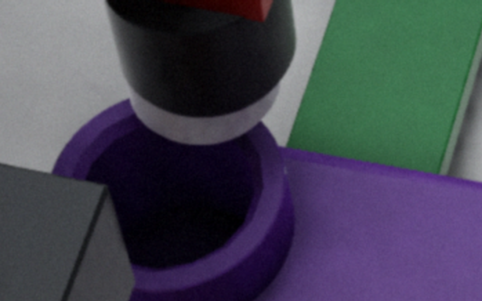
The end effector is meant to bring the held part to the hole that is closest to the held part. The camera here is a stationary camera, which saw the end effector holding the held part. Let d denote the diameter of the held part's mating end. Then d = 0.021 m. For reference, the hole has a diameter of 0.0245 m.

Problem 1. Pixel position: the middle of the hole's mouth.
[165, 186]

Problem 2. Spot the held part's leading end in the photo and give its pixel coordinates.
[206, 92]

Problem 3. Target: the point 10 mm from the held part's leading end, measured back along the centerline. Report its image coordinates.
[197, 44]

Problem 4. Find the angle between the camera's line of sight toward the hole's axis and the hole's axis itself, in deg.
35

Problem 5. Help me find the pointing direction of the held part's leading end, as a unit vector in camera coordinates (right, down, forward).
[0.07, 0.54, 0.84]

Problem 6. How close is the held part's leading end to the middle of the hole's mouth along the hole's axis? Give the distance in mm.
8.7 mm

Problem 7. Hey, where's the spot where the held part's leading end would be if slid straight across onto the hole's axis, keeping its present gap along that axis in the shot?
[154, 151]

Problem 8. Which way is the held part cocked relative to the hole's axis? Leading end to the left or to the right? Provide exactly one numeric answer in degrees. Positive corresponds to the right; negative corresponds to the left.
-3

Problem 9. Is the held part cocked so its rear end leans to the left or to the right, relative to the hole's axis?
right

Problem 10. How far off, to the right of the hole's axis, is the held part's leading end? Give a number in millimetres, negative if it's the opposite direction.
9.3

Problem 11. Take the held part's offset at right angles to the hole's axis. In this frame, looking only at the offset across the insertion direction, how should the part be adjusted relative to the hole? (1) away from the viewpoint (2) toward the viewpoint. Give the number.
2

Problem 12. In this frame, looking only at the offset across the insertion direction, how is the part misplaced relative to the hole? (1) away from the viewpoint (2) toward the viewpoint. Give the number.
1

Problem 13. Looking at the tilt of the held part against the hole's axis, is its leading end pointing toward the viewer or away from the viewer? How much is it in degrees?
3 degrees toward

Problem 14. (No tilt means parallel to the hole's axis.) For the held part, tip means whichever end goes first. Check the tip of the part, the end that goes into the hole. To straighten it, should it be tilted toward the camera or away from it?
Away from it

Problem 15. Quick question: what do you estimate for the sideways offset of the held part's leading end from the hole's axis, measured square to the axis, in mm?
11.7
